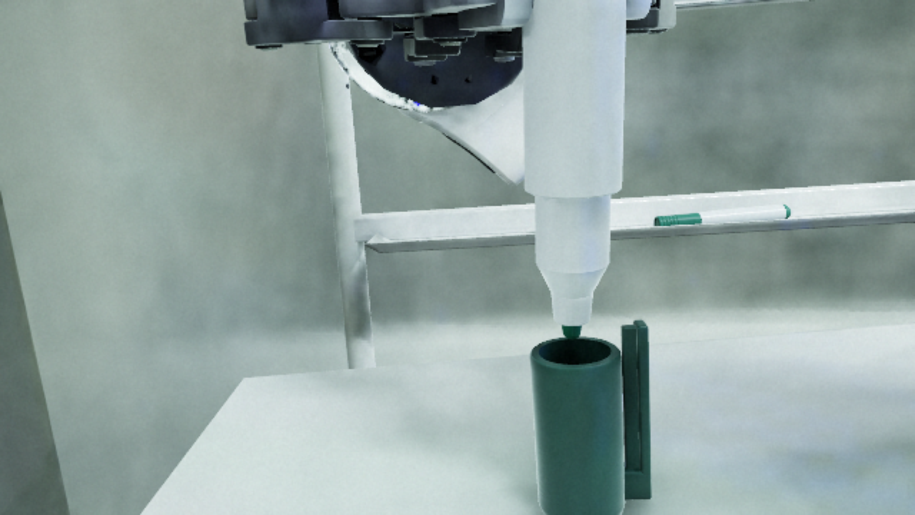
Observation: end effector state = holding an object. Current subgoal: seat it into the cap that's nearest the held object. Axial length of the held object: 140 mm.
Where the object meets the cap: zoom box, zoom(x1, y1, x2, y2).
zoom(480, 220, 680, 420)
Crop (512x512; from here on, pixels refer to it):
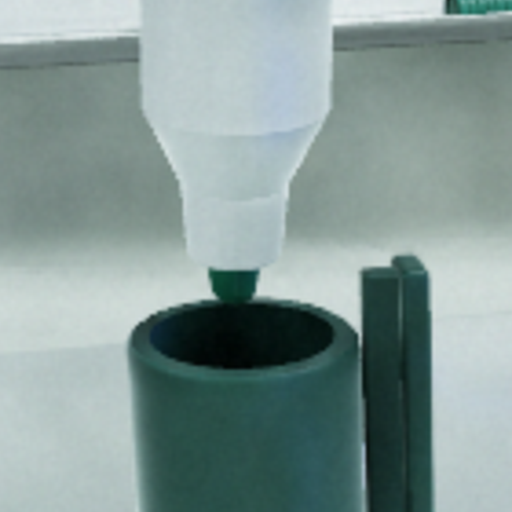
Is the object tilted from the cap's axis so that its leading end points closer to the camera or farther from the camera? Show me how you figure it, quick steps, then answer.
If it were straight, the object would be seen about 70° from end-on
It's seen about 65° from end-on
Its top leans 70 - 65 = 5° closer to the camera, so its leading end points farther from the camera
=> farther
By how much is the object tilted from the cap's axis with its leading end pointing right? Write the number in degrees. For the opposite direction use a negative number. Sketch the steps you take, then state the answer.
Leading end at [233, 301]
20 mm back along its center line: [235, 52]
If it were straight, that would be at [225, 46]
The difference has a component of 9.0 px right
At about 13.75 px/mm, that's 9.0 / 13.75 = 0.7 mm
Its top leans asin(0.7 / 20) = 2° that way, so its leading end points left
=> -2
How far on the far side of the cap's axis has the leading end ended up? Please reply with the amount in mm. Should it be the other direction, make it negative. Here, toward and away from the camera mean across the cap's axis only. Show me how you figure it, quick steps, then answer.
Leading end at [233, 301], cap at [241, 335]
Gap along the axis ≈ 2.0 mm
Pushed straight in, it lands at [234, 326]
Its miss has a component of 9.1 px farther from the camera
Scale that way ≈ 4.67 px/mm
Offset = 9.1 / 4.67 = 1.9 mm
=> 1.9
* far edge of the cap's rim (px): [240, 304]
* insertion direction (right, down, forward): [0.07, 0.97, 0.22]
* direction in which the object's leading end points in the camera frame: [0.05, 0.95, 0.30]
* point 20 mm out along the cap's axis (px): [233, 78]
